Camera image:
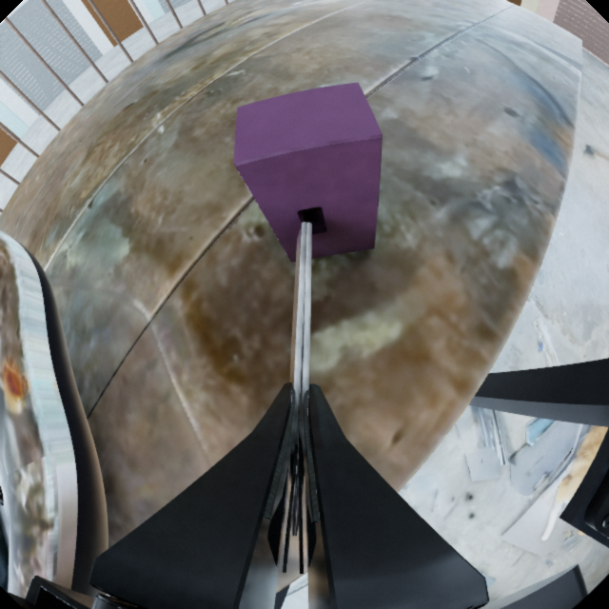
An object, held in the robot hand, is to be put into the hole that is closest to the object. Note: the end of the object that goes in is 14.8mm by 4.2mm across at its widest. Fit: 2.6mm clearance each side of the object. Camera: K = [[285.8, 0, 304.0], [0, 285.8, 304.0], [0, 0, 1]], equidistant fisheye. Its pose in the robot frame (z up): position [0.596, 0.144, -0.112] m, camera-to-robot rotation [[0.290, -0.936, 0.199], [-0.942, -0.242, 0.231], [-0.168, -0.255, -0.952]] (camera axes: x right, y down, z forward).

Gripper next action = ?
Tilt the object's rear end 8.0 deg right, pivoting on its leading end. Turn it 19.2 deg counterclockwise, as seen from its rear end. Move the object 0.0040 m right. Then guide it straight in.

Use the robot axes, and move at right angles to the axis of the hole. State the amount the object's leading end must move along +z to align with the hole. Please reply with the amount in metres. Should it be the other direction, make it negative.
-0.0005

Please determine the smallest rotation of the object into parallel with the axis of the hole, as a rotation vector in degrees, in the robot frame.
[0, -1, 8]

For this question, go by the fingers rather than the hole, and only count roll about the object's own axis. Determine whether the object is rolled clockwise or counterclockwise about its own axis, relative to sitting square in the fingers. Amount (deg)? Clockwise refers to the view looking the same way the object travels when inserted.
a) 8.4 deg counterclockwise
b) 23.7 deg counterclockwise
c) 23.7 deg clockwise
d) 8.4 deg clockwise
d

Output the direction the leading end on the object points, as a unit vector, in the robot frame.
[0.96, 0.27, -0.01]

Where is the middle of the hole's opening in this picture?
(313, 222)

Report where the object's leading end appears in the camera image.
(304, 230)

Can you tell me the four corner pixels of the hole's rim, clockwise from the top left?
(296, 210), (321, 206), (327, 231), (306, 235)

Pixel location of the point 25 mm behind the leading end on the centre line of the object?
(302, 290)

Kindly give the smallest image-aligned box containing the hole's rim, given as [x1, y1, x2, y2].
[296, 206, 327, 235]

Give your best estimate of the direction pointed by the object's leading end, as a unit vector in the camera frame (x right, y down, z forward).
[0.03, -0.96, 0.26]

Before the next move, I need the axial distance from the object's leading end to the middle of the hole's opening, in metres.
0.0037

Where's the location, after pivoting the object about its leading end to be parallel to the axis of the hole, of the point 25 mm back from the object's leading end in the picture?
(311, 289)

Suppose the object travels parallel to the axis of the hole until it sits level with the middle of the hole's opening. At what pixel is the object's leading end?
(303, 223)
